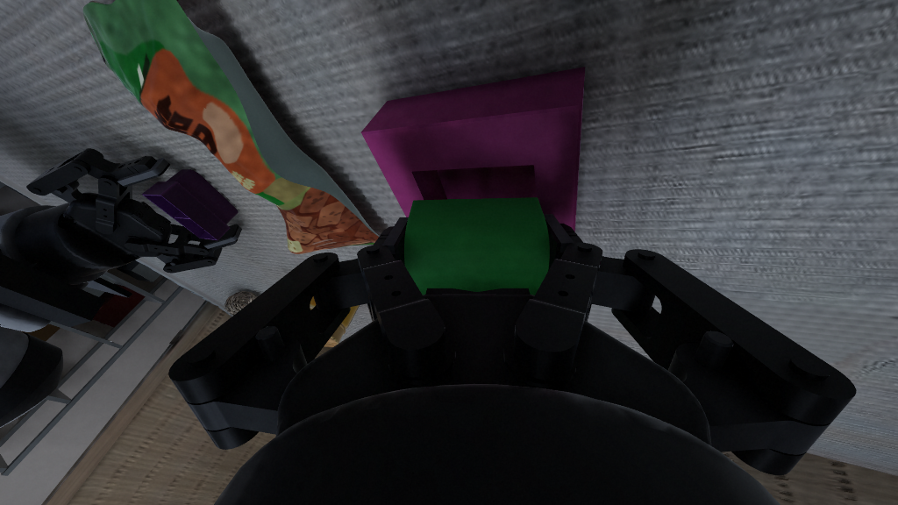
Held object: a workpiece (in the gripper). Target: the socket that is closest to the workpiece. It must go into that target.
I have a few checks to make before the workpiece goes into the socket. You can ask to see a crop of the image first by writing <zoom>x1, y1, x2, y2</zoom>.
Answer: <zoom>380, 110, 630, 360</zoom>
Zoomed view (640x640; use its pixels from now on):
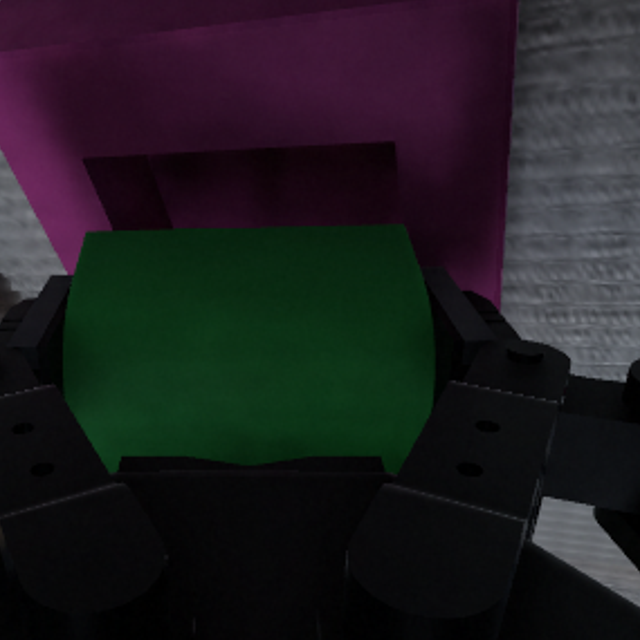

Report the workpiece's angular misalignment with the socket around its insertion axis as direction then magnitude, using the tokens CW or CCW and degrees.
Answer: CW 10.9

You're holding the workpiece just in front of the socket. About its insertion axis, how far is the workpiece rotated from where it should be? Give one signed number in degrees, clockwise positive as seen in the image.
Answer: +10.9°

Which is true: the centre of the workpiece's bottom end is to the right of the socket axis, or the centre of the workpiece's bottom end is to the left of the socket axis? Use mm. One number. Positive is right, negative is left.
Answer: +2.7

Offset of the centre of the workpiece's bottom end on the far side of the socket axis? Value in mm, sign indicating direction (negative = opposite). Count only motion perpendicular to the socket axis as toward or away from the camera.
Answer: +8.5

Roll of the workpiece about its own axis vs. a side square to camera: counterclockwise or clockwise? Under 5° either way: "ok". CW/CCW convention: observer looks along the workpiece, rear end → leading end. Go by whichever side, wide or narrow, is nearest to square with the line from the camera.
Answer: ok

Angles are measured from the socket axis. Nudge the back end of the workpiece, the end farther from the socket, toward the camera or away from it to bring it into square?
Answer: Away from it

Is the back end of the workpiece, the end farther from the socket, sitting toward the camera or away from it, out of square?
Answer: Toward the camera

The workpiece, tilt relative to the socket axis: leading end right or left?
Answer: left

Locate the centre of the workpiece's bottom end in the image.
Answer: (242, 350)

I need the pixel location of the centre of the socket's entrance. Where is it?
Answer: (256, 268)

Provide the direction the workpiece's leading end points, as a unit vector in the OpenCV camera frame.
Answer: [0.05, -0.65, 0.76]

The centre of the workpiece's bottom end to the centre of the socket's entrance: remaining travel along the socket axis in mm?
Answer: 16.9 mm

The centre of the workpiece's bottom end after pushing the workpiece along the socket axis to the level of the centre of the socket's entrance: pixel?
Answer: (260, 295)
